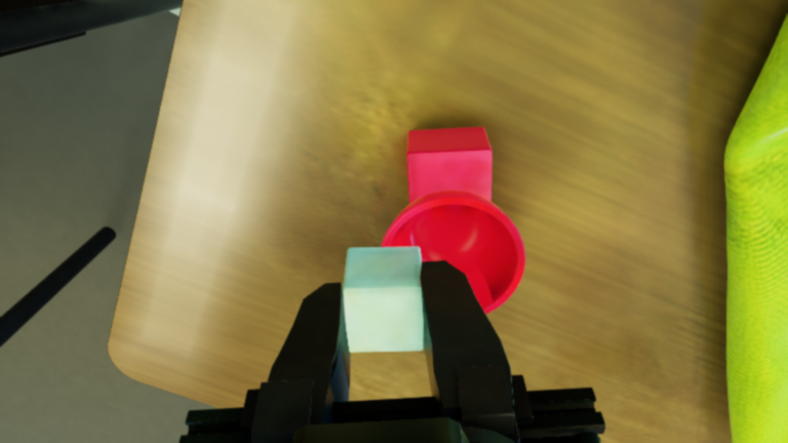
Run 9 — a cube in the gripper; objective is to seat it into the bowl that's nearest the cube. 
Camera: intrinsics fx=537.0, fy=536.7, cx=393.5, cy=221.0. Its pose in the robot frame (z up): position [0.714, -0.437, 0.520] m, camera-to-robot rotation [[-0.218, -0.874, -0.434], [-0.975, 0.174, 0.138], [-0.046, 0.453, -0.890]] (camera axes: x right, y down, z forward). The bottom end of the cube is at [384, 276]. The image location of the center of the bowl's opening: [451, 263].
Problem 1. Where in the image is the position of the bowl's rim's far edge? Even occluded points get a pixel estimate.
[449, 316]

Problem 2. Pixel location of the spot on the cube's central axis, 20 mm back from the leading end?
[384, 314]

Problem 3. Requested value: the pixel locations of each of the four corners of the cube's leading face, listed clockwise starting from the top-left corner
[347, 246], [420, 244], [419, 305], [351, 307]

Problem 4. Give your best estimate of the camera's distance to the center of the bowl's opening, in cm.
17.5 cm

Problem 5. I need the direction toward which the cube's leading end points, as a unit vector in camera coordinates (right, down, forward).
[-0.01, -0.46, 0.89]

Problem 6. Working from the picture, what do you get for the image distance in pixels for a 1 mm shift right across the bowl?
3.1

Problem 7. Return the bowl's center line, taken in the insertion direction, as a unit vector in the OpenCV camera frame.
[0.05, -0.45, 0.89]

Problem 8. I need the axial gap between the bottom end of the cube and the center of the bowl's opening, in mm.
2 mm

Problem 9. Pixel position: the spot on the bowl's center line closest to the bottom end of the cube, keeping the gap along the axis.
[452, 266]

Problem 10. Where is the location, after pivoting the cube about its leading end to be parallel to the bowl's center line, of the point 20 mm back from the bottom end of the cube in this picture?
[380, 314]

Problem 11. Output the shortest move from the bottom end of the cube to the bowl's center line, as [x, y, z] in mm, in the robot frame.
[-0.3, -22.2, 0.0]

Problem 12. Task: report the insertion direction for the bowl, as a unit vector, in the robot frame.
[0.00, 0.00, -1.00]

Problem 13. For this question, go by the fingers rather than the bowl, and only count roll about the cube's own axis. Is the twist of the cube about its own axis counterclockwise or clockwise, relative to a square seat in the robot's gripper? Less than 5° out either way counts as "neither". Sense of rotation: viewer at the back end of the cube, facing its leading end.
neither

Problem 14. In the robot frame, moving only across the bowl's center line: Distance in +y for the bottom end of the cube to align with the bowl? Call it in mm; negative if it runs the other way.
-22

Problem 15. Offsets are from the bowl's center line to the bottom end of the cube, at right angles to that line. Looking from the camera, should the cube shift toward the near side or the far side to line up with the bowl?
Near side

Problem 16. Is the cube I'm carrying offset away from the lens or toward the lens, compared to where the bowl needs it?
It's offset away from the lens.

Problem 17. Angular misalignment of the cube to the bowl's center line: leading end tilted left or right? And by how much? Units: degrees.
Left, 3°

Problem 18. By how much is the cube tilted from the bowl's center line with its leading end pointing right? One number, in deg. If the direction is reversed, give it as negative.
-3
